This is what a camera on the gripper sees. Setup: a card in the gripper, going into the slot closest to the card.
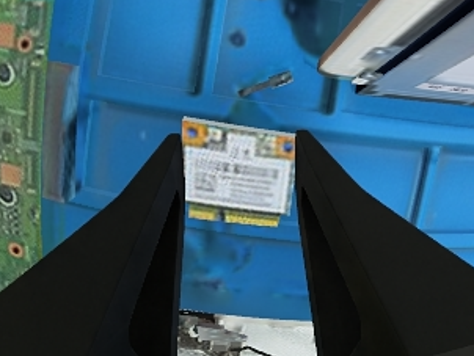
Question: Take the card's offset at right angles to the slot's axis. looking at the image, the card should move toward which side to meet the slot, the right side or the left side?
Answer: the right side
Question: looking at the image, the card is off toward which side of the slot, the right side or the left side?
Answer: the left side
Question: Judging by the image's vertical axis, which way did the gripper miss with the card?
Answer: Up
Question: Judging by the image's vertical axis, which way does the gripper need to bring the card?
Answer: Down
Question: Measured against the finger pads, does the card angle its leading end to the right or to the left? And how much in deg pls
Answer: Unclear from this view: probably between 11.0° left and 20.0° right. A closer look or another angle would help.
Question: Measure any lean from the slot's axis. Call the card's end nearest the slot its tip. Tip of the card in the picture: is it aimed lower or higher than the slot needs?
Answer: higher
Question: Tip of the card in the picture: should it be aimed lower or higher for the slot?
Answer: lower
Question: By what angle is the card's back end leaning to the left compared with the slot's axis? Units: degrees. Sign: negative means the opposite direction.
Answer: -0.4
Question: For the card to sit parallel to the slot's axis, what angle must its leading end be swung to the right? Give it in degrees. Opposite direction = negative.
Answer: 0.4
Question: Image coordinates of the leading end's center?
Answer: (237,172)
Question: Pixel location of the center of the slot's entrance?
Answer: (256,176)
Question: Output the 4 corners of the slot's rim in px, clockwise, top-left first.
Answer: (90,99), (429,147), (410,233), (81,189)
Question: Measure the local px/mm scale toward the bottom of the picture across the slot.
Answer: 3.1
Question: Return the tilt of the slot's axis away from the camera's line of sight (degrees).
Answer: 15.5°
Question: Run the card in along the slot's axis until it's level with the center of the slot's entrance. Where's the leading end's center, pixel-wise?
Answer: (237,162)
